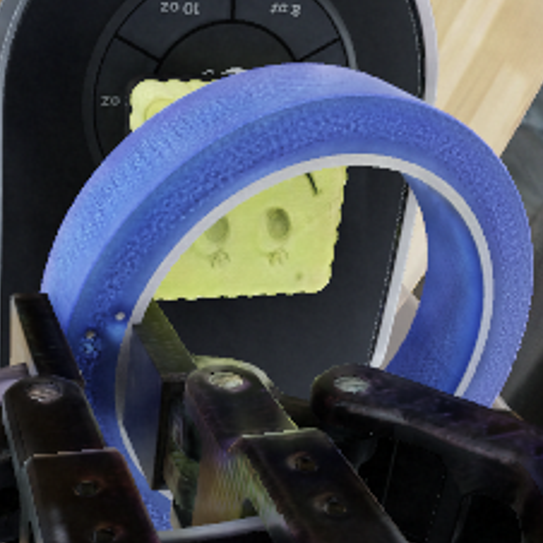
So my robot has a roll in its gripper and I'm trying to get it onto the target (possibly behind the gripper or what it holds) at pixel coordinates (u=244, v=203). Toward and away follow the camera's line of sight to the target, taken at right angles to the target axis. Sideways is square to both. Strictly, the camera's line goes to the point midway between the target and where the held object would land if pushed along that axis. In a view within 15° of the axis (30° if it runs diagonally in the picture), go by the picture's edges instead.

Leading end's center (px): (273, 301)
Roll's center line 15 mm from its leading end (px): (300, 334)
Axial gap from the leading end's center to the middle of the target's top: 22.1 mm
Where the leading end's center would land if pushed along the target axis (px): (244, 254)
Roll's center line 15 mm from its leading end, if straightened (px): (296, 338)
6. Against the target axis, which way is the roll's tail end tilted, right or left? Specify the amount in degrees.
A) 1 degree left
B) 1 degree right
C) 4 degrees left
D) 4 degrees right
D
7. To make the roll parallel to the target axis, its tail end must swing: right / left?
Left
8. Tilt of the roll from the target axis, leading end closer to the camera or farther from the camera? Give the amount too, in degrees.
0 degrees
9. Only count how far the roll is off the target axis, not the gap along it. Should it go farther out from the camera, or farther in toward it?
Farther in toward the camera, 11.5 mm.
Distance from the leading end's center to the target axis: 13.3 mm
